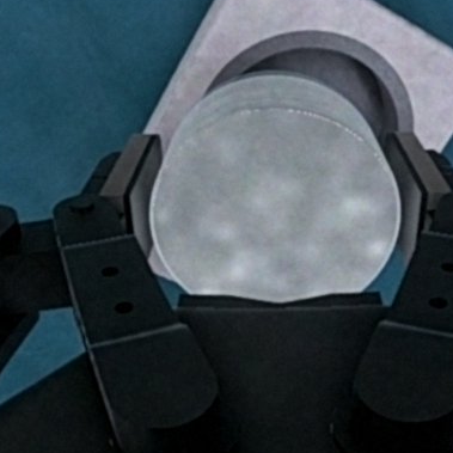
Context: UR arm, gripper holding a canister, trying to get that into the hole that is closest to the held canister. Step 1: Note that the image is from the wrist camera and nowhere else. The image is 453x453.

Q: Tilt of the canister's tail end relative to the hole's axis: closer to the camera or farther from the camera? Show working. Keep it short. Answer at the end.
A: If it were straight, the canister would be seen about 27° from end-on
It's seen about 25° from end-on
Its tail end leans 27 - 25 = 2° closer to the camera, so its leading end points farther from the camera
So: Closer
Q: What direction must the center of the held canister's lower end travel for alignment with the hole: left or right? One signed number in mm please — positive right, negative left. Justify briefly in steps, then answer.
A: Leading end at (273, 169), hole at (306, 139)
Gap along the axis ≈ 18.8 mm
Pushed straight in, it lands at (267, 141)
Its miss has a component of 38.2 px left
Scale that way ≈ 3.32 px/mm
Offset = 38.2 / 3.32 = 11.5 mm
So: 11.5
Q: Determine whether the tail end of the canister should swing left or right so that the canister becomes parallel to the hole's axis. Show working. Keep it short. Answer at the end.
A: Leading end at (273, 169)
30 mm back along its center line: (275, 225)
If it were straight, that would be at (284, 228)
The difference has a component of 7.9 px left
At about 4.44 px/mm, that's 7.9 / 4.44 = 1.8 mm
Its tail end leans asin(1.8 / 30) = 3° that way, so its leading end points right
So: Right
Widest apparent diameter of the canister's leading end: 204 px
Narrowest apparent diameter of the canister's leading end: 184 px
